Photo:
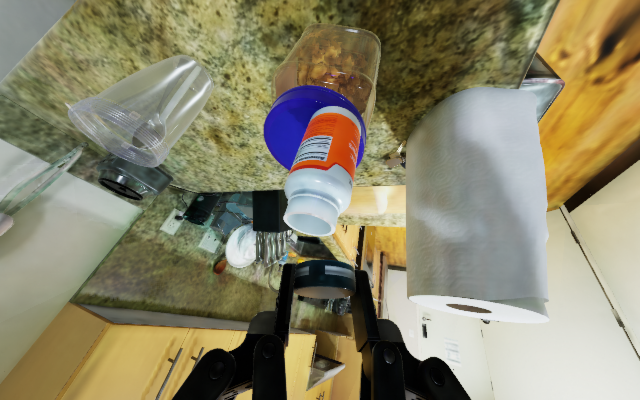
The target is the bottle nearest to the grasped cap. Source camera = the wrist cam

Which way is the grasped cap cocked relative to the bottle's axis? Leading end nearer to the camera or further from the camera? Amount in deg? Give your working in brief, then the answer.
If it were straight, the grasped cap would be seen about 78° from end-on
It's seen about 73° from end-on
Its back end leans 78 - 73 = 5° nearer to the camera, so its leading end points further from the camera
Final answer: 5° further
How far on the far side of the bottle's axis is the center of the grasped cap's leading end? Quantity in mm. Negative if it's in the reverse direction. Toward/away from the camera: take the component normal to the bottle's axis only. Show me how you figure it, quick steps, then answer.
Leading end at (324,269), bottle at (309,225)
Gap along the axis ≈ 24.4 mm
Pushed straight on, it lands at (331,235)
Its miss has a component of 4.4 px further from the camera
Scale that way ≈ 0.55 px/mm
Offset = 4.4 / 0.55 = 8.0 mm
Final answer: +8.0
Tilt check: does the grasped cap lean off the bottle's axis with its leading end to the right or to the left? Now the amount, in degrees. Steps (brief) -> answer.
Leading end at (324,269)
10 mm back along its center line: (323,286)
If it were straight, that would be at (320,286)
The difference has a component of 2.9 px to the right
At about 1.62 px/mm, that's 2.9 / 1.62 = 1.8 mm
Its back end leans asin(1.8 / 10) = 10° that way, so its leading end points to the left
Final answer: 10° left
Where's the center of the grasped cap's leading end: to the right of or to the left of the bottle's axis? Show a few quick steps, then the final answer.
Leading end at (324,269), bottle at (309,225)
Gap along the axis ≈ 24.4 mm
Pushed straight on, it lands at (331,235)
Its miss has a component of 23.6 px to the right
Scale that way ≈ 1.43 px/mm
Offset = 23.6 / 1.43 = 16.5 mm
Final answer: Right
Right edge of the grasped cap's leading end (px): (353,271)
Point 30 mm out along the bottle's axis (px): (296,270)
